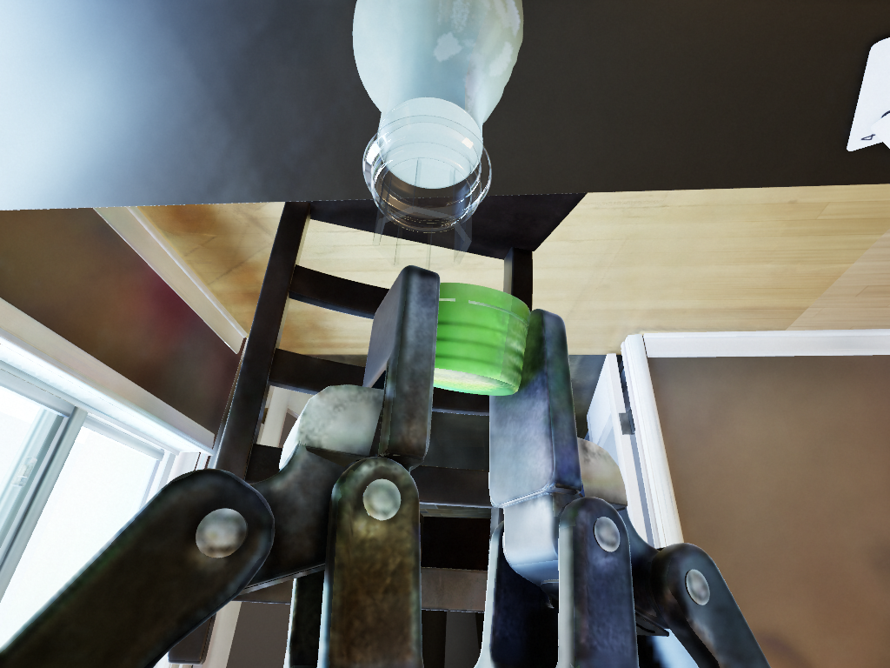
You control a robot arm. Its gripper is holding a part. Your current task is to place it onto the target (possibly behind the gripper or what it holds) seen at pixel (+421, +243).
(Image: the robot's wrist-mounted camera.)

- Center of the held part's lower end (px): (470, 304)
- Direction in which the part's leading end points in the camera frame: [0.17, -0.96, 0.24]
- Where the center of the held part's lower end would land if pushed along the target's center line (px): (471, 275)
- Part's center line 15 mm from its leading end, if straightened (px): (469, 366)
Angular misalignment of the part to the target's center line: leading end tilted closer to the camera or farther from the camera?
Closer
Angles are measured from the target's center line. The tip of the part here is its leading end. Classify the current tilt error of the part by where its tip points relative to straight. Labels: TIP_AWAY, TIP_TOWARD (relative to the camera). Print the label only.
TIP_TOWARD
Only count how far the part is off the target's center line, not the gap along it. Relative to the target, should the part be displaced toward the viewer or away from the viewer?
Toward the viewer
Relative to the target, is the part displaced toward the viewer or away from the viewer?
Away from the viewer
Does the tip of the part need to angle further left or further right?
Further left
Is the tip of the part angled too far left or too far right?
Too far right
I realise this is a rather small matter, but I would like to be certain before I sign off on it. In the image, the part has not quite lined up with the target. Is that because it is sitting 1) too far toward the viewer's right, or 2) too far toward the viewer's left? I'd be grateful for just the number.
1
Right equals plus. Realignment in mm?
-11.0 mm
